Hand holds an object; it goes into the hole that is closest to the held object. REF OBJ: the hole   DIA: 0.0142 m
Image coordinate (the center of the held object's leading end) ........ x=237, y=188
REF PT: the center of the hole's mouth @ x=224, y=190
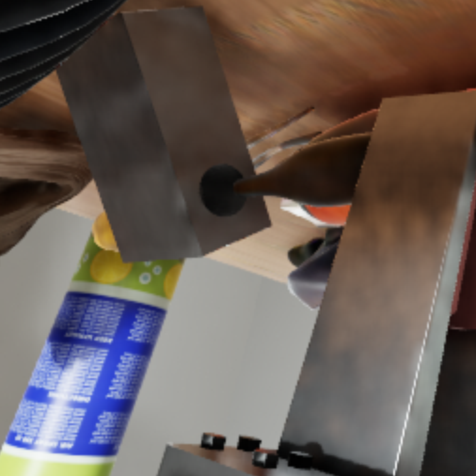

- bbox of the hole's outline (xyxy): [199, 164, 247, 217]
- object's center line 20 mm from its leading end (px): x=292, y=179
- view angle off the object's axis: 44°
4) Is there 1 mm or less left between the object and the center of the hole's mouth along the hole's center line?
yes
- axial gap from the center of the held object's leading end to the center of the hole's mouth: 0.2 mm
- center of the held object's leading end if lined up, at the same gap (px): x=224, y=190
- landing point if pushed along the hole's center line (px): x=236, y=188
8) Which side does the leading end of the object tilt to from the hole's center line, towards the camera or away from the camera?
towards
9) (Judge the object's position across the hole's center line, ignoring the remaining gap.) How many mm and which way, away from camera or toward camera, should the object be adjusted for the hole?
3.9 mm toward the camera.
